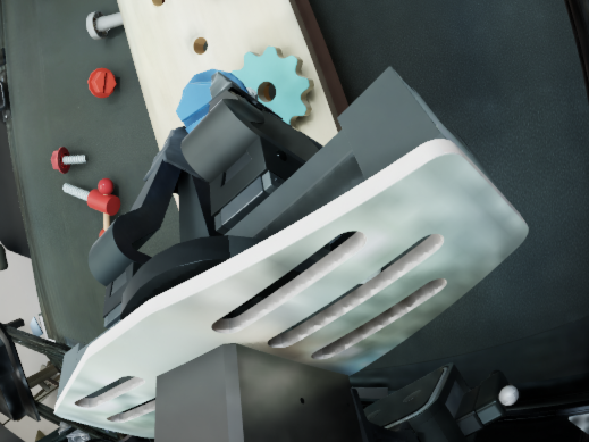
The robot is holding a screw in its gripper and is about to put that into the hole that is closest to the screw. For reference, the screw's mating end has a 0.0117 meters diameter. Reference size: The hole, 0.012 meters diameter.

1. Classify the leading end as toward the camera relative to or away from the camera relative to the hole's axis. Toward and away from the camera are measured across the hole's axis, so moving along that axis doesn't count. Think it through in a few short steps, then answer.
Leading end at (248, 97), hole at (266, 91)
Gap along the axis ≈ 16.2 mm
Pushed straight in, it lands at (262, 97)
Its miss has a component of 4.5 px away from the camera
Scale that way ≈ 1.55 px/mm
Offset = 4.5 / 1.55 = 2.9 mm
Final answer: away
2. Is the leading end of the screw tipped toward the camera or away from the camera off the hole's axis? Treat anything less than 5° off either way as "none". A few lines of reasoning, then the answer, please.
Leading end at (248, 97)
50 mm back along its center line: (210, 108)
If it were straight, that would be at (196, 98)
The difference has a component of 12.9 px toward the camera
At about 1.86 px/mm, that's 12.9 / 1.86 = 6.9 mm
Its tail end leans asin(6.9 / 50) = 8° that way, so its leading end points away from the camera
Final answer: away
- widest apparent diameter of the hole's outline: 21 px
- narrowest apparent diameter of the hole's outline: 19 px
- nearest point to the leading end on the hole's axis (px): (253, 91)
